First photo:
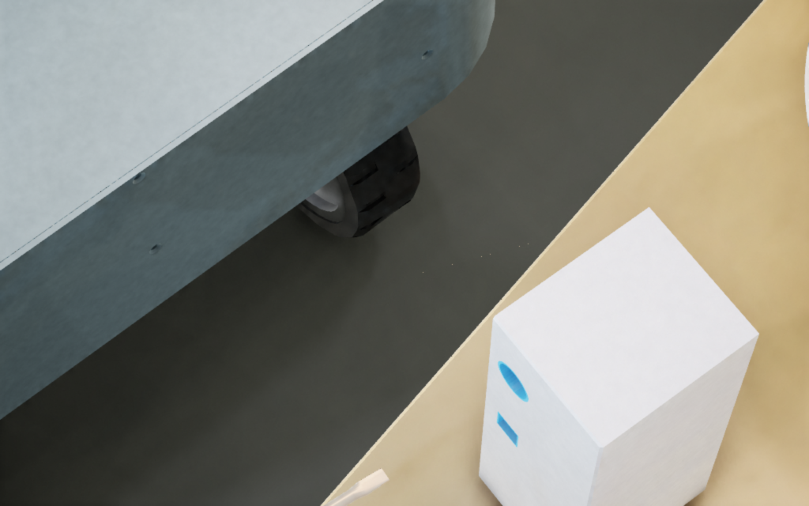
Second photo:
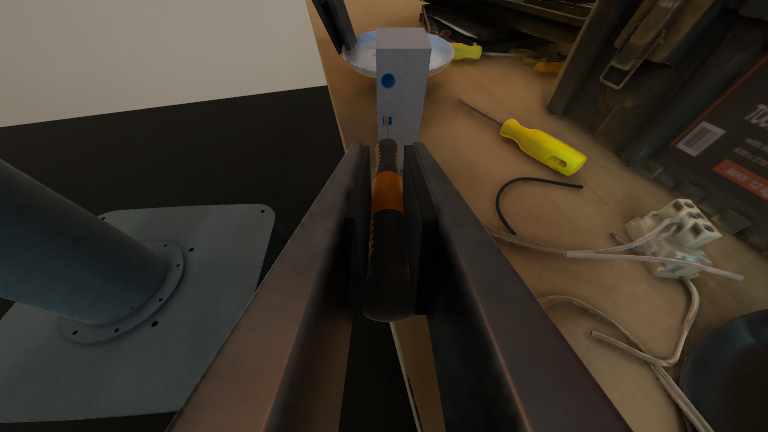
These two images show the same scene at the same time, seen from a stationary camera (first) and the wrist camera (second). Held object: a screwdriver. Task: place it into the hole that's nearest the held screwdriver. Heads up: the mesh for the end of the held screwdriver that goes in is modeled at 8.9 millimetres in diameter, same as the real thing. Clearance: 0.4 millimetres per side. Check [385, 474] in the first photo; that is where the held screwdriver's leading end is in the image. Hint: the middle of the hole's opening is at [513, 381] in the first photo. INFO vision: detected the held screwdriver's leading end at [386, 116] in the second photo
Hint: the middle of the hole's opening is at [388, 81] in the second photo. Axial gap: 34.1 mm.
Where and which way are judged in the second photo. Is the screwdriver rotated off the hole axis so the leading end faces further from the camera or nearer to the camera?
further

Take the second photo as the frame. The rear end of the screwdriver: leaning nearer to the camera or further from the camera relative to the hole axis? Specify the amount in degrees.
7° nearer

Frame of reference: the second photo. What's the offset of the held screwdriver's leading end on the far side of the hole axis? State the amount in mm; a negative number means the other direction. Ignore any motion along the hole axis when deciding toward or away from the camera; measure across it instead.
8.1

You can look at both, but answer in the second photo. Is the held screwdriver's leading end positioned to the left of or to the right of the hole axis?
left

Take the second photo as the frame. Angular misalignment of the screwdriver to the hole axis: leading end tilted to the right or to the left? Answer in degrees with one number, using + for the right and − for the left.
1

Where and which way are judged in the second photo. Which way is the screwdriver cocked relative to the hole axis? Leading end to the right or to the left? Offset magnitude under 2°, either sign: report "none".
none

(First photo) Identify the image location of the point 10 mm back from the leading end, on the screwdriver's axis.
[348, 497]

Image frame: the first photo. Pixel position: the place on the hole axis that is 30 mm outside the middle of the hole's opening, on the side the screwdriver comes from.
[405, 458]

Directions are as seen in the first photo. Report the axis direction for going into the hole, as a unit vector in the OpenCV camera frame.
[0.80, -0.55, 0.24]

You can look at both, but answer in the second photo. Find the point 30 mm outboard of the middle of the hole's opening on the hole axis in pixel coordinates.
[389, 101]

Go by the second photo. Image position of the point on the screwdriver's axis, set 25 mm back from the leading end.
[386, 134]

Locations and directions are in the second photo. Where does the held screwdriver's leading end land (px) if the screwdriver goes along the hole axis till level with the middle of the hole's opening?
[385, 92]

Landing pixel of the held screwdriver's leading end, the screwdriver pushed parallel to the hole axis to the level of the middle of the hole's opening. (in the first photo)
[506, 387]
